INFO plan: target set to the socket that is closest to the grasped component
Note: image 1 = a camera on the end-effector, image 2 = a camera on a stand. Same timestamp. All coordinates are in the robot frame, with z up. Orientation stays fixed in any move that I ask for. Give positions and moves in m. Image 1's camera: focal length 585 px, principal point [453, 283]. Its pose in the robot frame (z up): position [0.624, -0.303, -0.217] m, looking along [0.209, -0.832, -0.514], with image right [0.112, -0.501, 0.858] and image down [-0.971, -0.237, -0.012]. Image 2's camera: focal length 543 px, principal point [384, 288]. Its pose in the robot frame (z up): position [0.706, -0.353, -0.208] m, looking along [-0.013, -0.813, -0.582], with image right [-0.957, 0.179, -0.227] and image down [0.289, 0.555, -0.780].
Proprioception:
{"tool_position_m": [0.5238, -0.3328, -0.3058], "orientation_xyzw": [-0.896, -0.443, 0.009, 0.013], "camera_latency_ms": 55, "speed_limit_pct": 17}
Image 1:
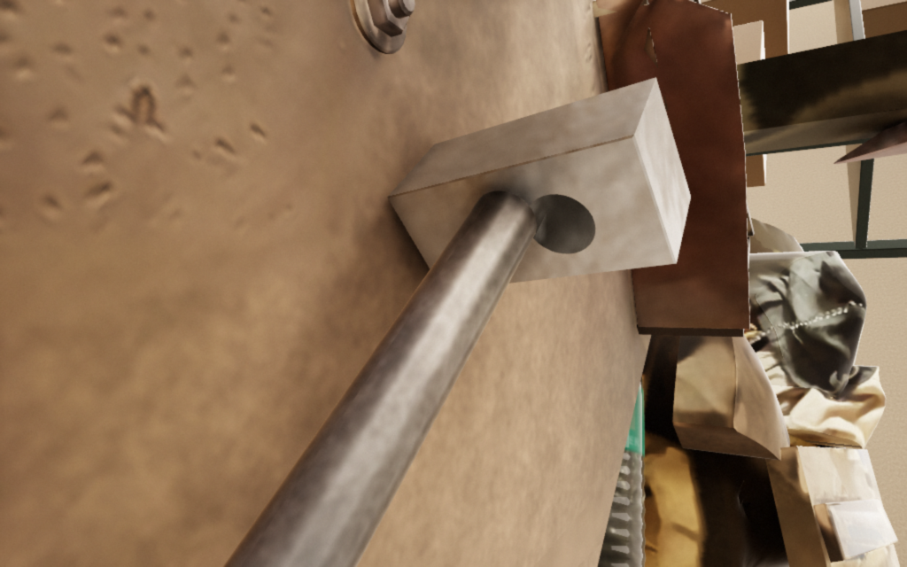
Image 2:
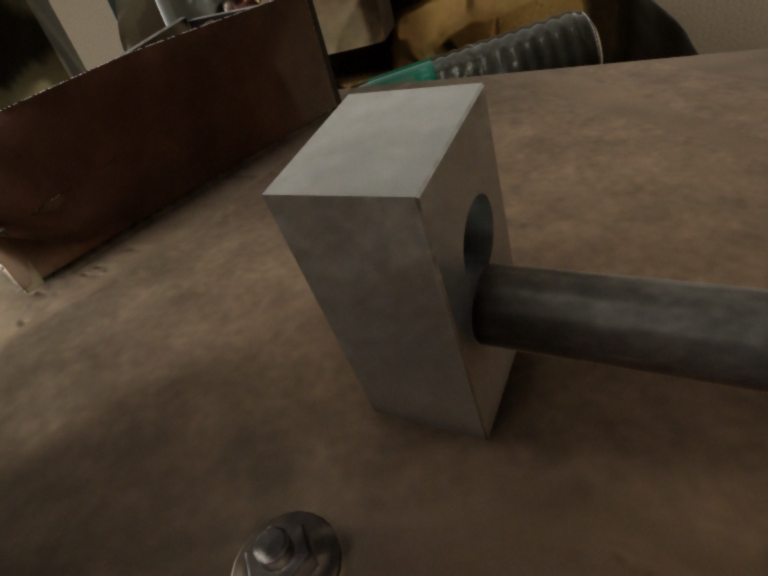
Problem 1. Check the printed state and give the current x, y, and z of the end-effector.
[0.5238, -0.3328, -0.3058]
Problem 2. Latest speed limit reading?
17%
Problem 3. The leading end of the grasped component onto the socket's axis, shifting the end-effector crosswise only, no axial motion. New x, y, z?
[0.5213, -0.3363, -0.2899]
